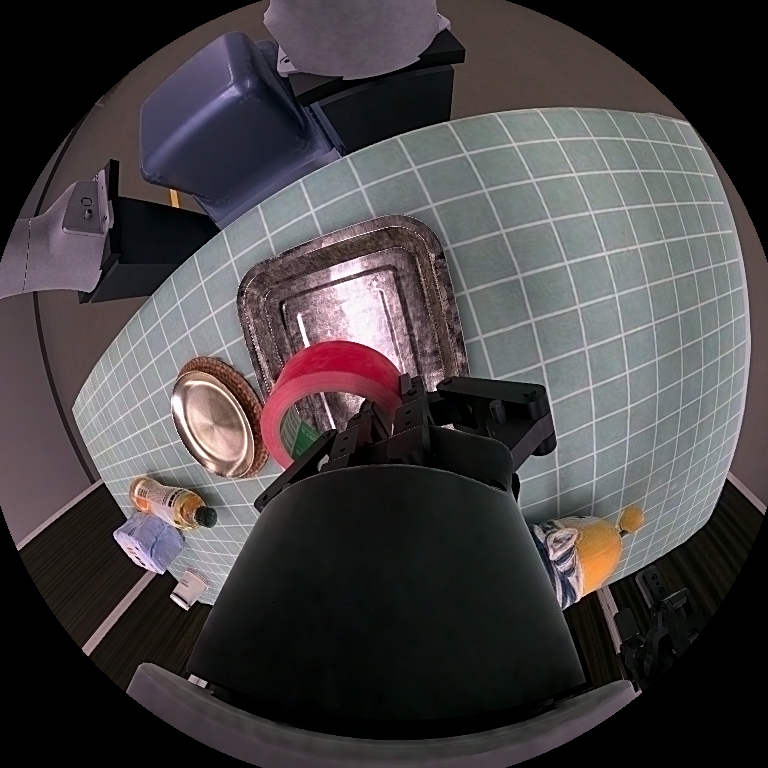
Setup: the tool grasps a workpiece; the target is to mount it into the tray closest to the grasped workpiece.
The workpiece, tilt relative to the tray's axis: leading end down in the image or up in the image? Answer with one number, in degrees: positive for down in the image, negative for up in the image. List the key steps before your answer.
Leading end at (341, 402)
30 mm back along its center line: (338, 427)
If it were straight, that would be at (328, 418)
The difference has a component of 9.8 px down in the image
At about 1.35 px/mm, that's 9.8 / 1.35 = 7.3 mm
Its rear end leans asin(7.3 / 30) = 14° that way, so its leading end points up in the image
Final answer: -14

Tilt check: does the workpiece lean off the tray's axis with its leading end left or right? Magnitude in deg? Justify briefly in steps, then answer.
Leading end at (341, 402)
30 mm back along its center line: (338, 427)
If it were straight, that would be at (328, 418)
The difference has a component of 8.7 px right
At about 1.41 px/mm, that's 8.7 / 1.41 = 6.2 mm
Its rear end leans asin(6.2 / 30) = 12° that way, so its leading end points left
Final answer: Left, 12°

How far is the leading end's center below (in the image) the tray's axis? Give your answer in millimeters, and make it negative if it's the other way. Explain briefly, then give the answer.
Leading end at (341, 402), tray at (356, 387)
Gap along the axis ≈ 22.6 mm
Pushed straight in, it lands at (349, 392)
Its miss has a component of 5.3 px down in the image
Scale that way ≈ 1.14 px/mm
Offset = 5.3 / 1.14 = 4.6 mm
Final answer: 4.6

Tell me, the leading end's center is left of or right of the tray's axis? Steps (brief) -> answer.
Leading end at (341, 402), tray at (356, 387)
Gap along the axis ≈ 22.6 mm
Pushed straight in, it lands at (349, 392)
Its miss has a component of 6.6 px left
Scale that way ≈ 1.16 px/mm
Offset = 6.6 / 1.16 = 5.7 mm
Final answer: Left
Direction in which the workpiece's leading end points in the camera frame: [-0.06, -0.52, 0.85]
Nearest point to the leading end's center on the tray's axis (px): (348, 397)
